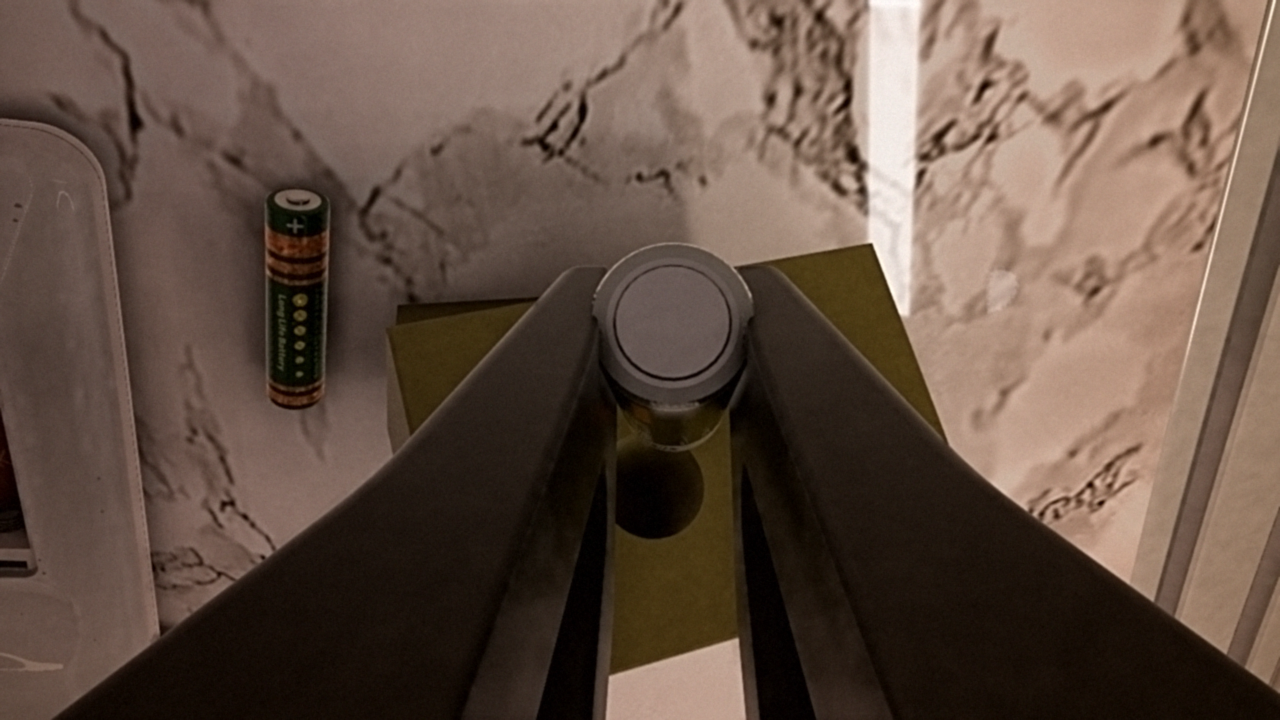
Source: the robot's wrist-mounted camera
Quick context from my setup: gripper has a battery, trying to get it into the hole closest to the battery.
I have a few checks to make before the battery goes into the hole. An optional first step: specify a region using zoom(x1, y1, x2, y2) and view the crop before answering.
zoom(440, 100, 950, 610)
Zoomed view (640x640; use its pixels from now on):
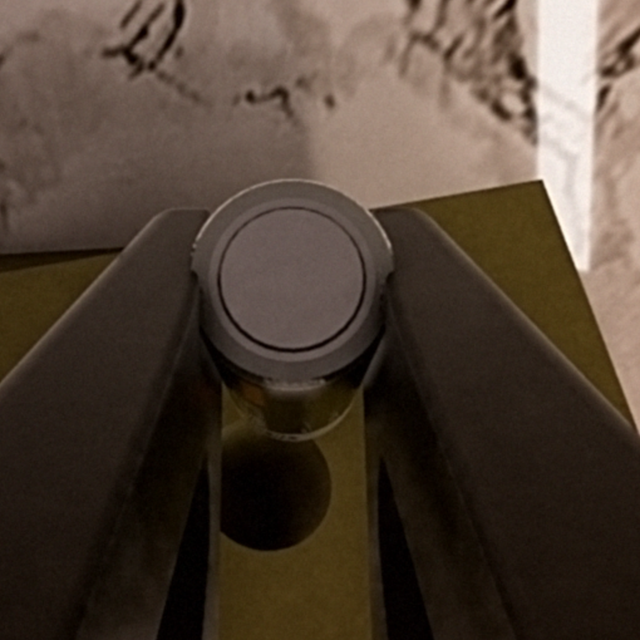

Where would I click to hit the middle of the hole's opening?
(265, 482)

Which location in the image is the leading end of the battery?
(292, 378)

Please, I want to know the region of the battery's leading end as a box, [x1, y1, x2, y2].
[230, 316, 356, 442]

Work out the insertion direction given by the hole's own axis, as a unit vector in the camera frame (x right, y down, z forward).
[-0.22, 0.35, 0.91]

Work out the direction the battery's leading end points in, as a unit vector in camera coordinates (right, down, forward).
[0.03, 0.16, 0.99]

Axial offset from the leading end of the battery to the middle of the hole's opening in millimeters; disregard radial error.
22.6 mm

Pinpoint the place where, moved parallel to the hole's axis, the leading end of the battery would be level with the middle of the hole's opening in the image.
(233, 450)

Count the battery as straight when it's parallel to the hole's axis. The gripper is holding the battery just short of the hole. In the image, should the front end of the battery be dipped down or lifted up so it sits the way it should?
down

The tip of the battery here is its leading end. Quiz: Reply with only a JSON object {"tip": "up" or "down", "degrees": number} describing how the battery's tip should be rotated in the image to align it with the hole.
{"tip": "down", "degrees": 12}

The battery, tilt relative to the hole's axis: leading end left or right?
Right

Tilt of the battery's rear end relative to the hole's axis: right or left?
Left
